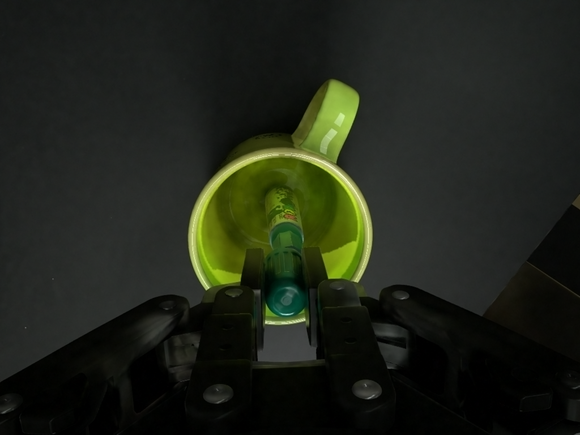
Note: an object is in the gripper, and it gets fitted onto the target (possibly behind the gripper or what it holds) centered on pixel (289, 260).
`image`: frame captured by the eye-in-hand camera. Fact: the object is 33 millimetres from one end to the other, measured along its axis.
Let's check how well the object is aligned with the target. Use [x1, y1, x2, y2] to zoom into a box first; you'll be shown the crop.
[220, 220, 330, 330]
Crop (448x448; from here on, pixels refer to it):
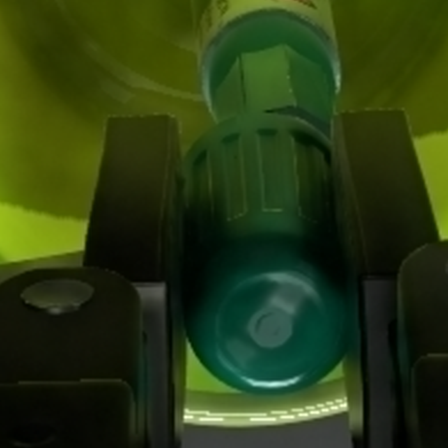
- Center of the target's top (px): (283, 166)
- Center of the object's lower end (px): (261, 192)
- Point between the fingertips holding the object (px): (265, 213)
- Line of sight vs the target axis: 20°
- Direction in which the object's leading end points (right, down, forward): [-0.04, -0.24, 0.97]
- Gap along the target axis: 3 mm
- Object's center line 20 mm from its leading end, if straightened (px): (270, 269)
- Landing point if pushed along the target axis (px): (260, 183)

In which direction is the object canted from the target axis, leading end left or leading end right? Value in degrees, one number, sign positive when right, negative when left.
0

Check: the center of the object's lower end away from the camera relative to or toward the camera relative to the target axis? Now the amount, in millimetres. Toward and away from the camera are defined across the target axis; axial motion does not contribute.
Away, 2 mm

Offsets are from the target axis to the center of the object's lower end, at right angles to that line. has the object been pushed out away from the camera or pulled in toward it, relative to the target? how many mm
pushed out away from the camera, 2 mm
